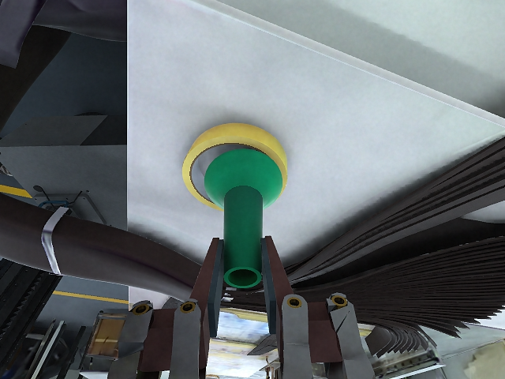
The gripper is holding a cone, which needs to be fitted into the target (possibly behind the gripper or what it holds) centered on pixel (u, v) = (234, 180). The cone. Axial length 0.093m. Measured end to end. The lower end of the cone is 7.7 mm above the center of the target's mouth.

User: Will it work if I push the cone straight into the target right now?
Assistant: No. Swing the cone's back end 5° away from the camera, pivoting on its leading end. Move the cone 8.1 mm left and 3.7 mm away from the camera. Then slide it straight in.
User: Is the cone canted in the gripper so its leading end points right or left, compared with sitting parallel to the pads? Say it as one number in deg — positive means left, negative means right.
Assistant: -1
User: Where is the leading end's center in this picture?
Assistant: (243, 183)
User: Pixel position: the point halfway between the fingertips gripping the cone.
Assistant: (242, 252)
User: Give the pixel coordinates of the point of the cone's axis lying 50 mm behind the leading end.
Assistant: (242, 223)
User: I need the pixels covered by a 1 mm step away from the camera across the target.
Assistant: 0.8
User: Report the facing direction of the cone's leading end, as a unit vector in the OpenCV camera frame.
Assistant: [-0.02, -0.62, 0.79]
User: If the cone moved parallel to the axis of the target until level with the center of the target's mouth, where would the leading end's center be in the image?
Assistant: (243, 177)
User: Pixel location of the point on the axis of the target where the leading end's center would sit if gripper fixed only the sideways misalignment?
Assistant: (234, 185)
